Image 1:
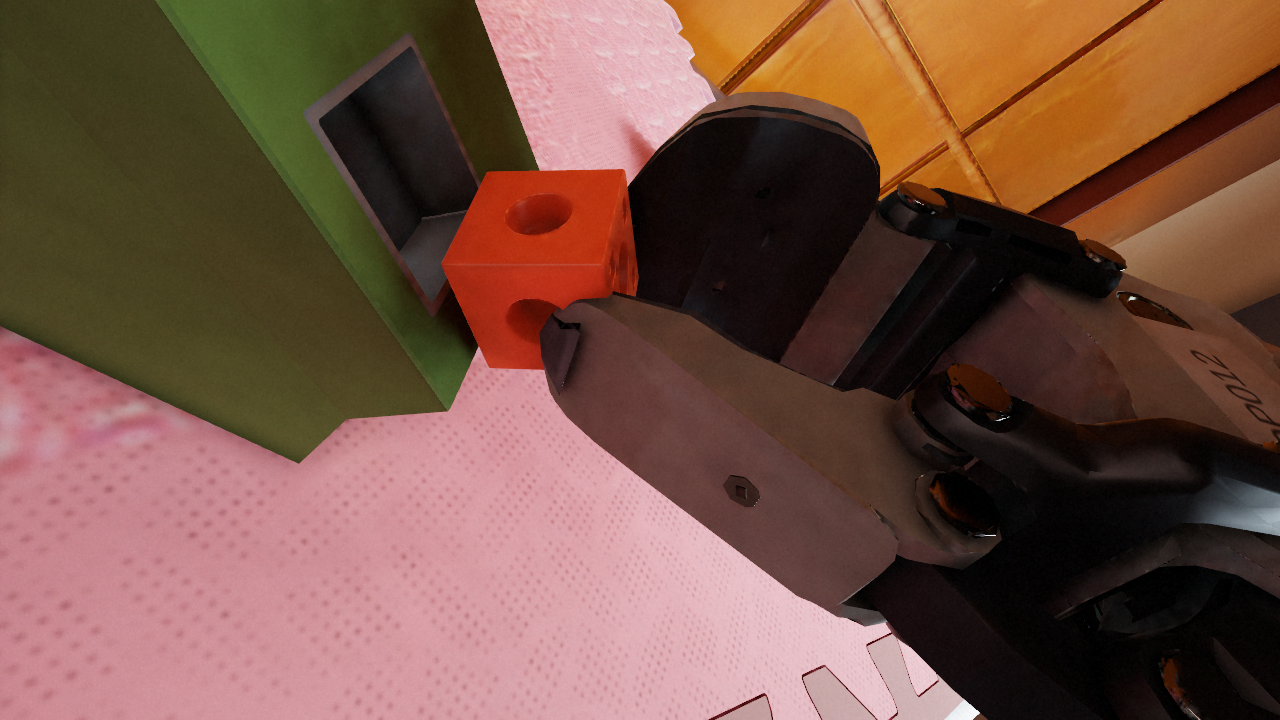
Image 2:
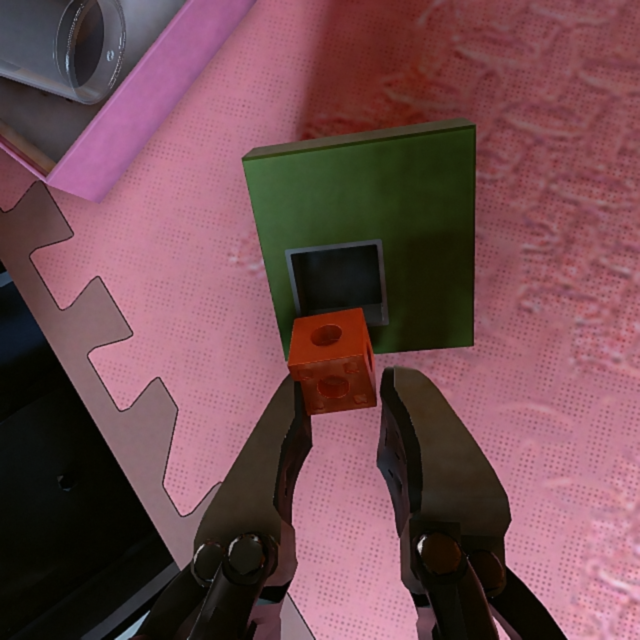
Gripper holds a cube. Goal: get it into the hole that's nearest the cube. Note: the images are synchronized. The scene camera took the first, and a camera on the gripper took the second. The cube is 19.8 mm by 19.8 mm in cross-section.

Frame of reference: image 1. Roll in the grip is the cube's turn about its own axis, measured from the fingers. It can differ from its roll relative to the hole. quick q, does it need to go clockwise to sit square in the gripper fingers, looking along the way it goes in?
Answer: yes

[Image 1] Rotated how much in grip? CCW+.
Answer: +8.6°

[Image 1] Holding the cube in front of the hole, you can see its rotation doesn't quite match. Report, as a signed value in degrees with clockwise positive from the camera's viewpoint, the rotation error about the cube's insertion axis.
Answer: -5.5 degrees

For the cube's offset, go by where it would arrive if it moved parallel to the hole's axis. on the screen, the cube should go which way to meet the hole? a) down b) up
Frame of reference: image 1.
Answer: b

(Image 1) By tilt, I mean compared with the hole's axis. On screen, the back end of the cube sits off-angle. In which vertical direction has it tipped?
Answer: Down

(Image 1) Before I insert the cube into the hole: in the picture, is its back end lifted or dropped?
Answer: Dropped

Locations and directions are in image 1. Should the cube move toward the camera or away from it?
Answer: toward

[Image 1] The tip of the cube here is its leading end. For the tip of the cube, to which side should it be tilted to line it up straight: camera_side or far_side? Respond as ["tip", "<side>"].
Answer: ["tip", "far_side"]

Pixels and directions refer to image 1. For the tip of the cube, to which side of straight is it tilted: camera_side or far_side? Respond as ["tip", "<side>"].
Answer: ["tip", "camera_side"]

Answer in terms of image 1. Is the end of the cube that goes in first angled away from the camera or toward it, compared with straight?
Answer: toward
